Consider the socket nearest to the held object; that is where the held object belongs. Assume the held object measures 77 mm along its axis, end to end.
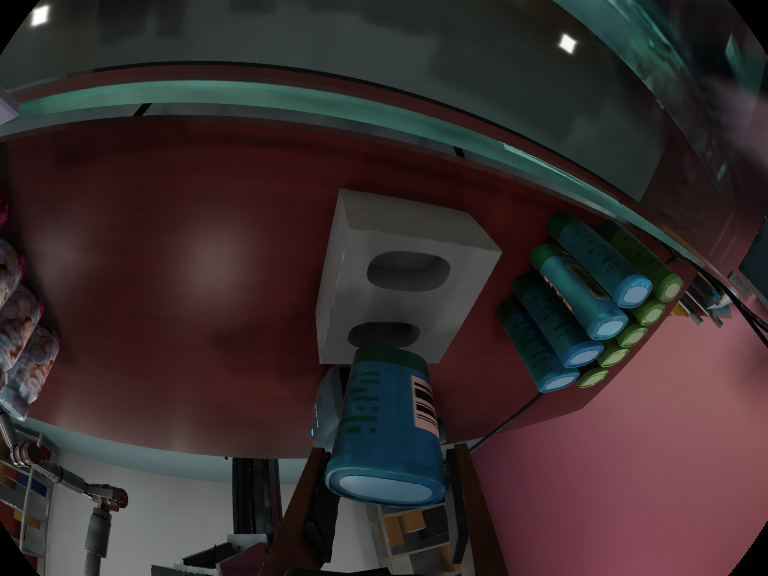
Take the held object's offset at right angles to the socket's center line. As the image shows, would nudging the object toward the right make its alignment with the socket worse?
No

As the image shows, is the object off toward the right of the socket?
No

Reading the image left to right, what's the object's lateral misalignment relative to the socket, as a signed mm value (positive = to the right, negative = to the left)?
-1 mm

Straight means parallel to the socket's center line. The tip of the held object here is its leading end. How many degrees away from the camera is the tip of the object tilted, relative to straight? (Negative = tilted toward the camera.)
24.8°

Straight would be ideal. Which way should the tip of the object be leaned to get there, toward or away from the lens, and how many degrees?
Toward the lens, 24.8°

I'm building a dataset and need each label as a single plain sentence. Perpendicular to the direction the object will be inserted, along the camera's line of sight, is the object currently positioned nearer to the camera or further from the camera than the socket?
It is positioned further from the camera.

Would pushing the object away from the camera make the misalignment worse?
Yes

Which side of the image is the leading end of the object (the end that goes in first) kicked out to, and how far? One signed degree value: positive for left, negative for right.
-8.9°
